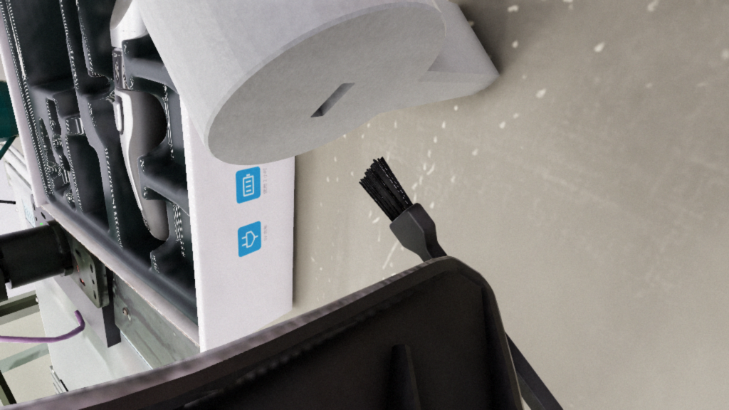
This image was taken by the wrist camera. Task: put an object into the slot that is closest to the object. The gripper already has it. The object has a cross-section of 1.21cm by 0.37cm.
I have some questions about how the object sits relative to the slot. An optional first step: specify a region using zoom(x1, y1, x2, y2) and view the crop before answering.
zoom(230, 0, 560, 330)
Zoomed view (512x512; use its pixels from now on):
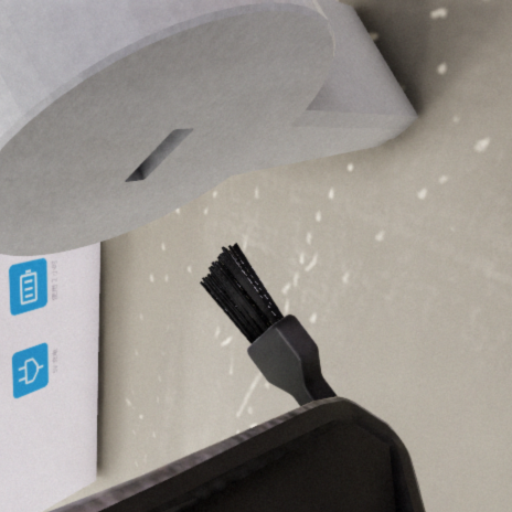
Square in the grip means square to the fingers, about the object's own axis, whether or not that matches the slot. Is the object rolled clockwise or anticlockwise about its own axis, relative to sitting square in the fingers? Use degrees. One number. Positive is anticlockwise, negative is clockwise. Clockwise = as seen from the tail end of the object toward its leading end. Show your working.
Across its leading end, its midline runs from (206, 264) to (221, 255)
Square in the fingers, that would run from (208, 262) to (219, 257)
So it's rolled about 26° anticlockwise
So: 26
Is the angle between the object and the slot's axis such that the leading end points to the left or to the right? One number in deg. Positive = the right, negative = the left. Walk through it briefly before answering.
Leading end at (214, 260)
20 mm back along its center line: (297, 372)
If it were straight, that would be at (280, 383)
The difference has a component of 19.8 px to the right
At about 7.13 px/mm, that's 19.8 / 7.13 = 2.8 mm
Its tail end leans asin(2.8 / 20) = 8° that way, so its leading end points to the left
So: -8
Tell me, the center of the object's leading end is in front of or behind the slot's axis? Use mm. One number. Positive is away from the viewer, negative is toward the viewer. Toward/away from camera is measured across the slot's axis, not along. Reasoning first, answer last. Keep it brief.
Leading end at (214, 260), slot at (158, 156)
Gap along the axis ≈ 16.6 mm
Pushed straight in, it lands at (161, 162)
Its miss has a component of 6.7 px away from the viewer
Scale that way ≈ 2.5 px/mm
Offset = 6.7 / 2.5 = 2.7 mm
So: 2.7
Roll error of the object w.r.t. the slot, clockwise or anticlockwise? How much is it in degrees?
Anticlockwise, 23°
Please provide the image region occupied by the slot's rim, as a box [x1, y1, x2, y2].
[123, 128, 195, 182]
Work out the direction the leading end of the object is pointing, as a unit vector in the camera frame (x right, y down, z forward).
[-0.58, -0.80, 0.12]
